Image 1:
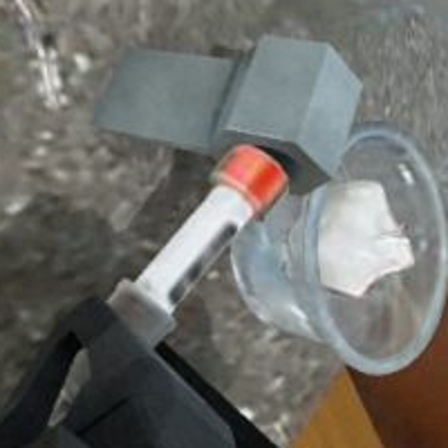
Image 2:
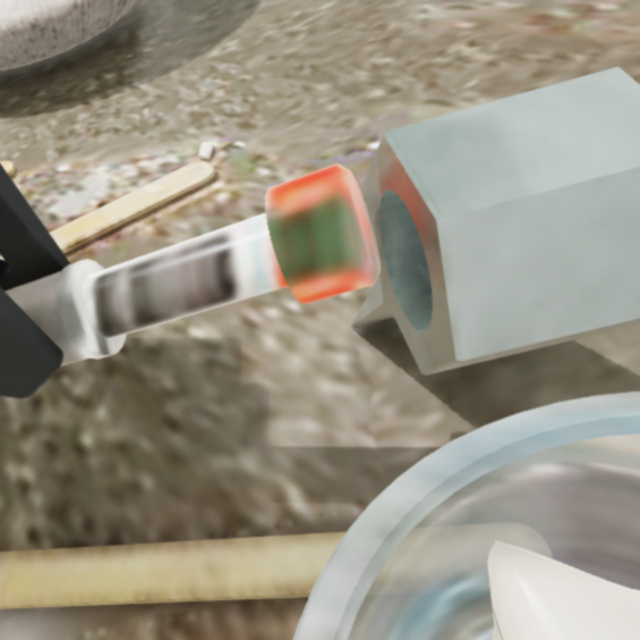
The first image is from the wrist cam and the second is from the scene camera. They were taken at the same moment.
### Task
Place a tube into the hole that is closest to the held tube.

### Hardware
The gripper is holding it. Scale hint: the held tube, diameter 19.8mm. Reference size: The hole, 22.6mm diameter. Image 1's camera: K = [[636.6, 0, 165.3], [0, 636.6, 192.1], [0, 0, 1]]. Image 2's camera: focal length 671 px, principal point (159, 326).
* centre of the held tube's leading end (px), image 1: (263, 165)
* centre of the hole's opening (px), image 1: (266, 164)
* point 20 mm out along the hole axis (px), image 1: (246, 224)
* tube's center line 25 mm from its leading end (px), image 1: (208, 230)
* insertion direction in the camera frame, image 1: [0.35, -0.87, 0.34]
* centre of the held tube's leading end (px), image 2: (364, 221)
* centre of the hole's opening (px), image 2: (403, 261)
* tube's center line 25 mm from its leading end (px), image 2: (220, 267)
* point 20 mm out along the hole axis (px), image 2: (278, 293)
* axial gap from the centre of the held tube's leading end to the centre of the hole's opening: 0.0041 m
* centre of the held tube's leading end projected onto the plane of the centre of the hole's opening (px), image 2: (390, 214)
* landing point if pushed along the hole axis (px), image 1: (267, 153)
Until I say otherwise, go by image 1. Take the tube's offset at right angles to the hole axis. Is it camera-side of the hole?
Yes.
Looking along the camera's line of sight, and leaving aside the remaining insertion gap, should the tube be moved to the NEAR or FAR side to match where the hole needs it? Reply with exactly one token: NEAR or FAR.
FAR
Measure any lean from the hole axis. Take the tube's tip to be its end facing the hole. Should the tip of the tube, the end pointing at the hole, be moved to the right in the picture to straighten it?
No
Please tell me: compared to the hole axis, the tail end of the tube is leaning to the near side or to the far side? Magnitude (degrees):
3 deg to the far side
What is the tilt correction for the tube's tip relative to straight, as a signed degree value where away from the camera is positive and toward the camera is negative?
+3°
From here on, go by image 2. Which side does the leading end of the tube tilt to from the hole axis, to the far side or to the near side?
near side
